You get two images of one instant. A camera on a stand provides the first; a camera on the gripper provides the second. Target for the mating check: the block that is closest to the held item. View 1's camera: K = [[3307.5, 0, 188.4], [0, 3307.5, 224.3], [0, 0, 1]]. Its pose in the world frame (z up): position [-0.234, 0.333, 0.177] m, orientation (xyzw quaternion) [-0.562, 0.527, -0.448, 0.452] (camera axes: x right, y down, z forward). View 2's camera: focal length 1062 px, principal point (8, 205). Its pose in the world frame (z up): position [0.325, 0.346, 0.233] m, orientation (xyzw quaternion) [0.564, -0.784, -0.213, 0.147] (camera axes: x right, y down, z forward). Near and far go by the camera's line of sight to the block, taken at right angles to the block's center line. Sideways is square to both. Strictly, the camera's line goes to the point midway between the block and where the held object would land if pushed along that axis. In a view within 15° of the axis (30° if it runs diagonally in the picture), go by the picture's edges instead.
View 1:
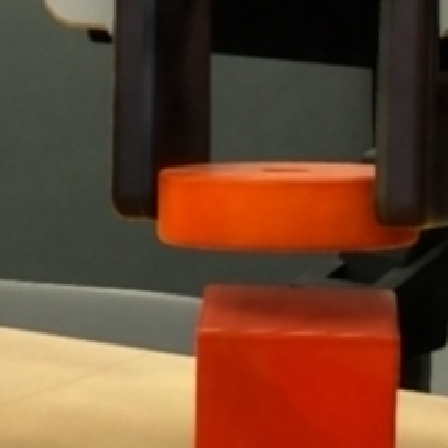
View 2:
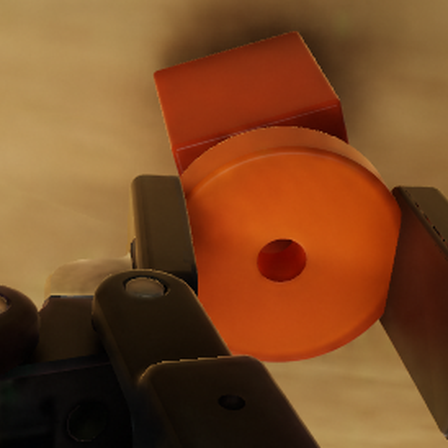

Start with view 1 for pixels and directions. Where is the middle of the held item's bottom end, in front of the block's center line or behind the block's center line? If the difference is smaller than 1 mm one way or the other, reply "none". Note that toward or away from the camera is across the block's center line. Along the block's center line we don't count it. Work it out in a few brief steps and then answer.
View 1: leading end at (288, 240), block at (299, 307)
View 2: leading end at (274, 233), block at (275, 208)
Let g be the gap along the axis, d the offset away from view 1's camera, and s the offset to the right in view 1
s ≈ -1.9 mm
In view 1 it looks 9.4 mm out along the axis: 0.98 g + 0.21 d = 9.4
In view 2 it looks 3.6 mm out along the axis: 0.54 g - 0.83 d + 0.1 s = 3.6
Solving: g = 9.3 mm, d = 1.5 mm
Final answer: behind
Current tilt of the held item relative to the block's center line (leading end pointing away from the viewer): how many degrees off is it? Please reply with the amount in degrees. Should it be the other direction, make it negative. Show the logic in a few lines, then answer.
If it were straight, the held item would be seen about 79° from end-on
It's seen about 85° from end-on
Its back end leans 85 - 79 = 6° away from the viewer, so its leading end points toward the viewer
Final answer: -6
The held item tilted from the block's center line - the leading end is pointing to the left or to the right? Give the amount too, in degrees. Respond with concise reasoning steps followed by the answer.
Leading end at (288, 240)
10 mm back along its center line: (288, 170)
If it were straight, that would be at (290, 171)
The difference has a component of 1.8 px to the left
At about 7.06 px/mm, that's 1.8 / 7.06 = 0.3 mm
Its back end leans asin(0.3 / 10) = 2° that way, so its leading end points to the right
Final answer: 2° right
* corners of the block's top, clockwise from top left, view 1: (204, 280), (396, 287), (401, 336), (195, 329)
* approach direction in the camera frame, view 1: [-0.03, 0.98, 0.19]
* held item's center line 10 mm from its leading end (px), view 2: (284, 261)
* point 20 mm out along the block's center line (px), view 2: (303, 274)
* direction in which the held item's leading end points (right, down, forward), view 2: [0.07, -0.41, 0.91]
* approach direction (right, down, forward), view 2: [0.01, -0.50, 0.87]
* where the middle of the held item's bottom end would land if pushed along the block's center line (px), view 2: (262, 204)
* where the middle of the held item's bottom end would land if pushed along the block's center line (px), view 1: (286, 304)
